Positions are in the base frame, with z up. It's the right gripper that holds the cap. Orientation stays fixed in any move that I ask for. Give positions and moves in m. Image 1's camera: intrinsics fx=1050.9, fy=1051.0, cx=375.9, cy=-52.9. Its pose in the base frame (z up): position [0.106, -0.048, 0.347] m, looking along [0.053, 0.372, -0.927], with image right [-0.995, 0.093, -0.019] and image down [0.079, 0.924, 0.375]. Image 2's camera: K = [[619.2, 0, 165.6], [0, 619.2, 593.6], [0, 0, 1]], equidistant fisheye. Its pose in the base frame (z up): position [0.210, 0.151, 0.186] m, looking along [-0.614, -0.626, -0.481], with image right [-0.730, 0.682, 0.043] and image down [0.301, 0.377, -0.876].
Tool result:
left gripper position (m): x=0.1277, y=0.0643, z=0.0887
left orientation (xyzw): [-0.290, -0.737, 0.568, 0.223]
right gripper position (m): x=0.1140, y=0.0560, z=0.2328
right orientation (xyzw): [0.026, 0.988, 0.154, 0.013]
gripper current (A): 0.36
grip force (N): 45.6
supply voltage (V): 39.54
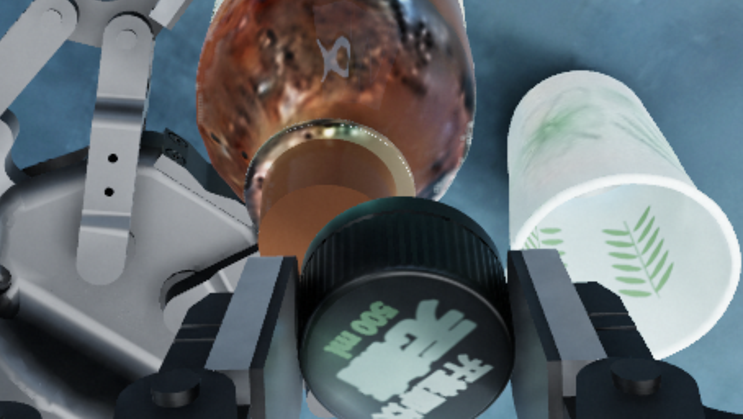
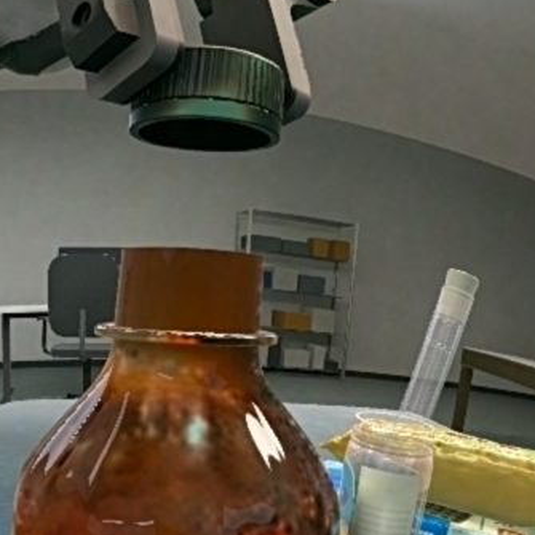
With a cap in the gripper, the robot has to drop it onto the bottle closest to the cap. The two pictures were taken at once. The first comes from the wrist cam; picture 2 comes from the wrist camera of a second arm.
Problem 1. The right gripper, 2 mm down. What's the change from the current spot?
x=0.0000, y=0.0000, z=-0.0020

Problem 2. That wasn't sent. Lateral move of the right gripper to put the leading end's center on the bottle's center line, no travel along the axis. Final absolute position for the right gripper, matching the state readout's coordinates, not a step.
x=0.1285, y=0.0688, z=0.2328
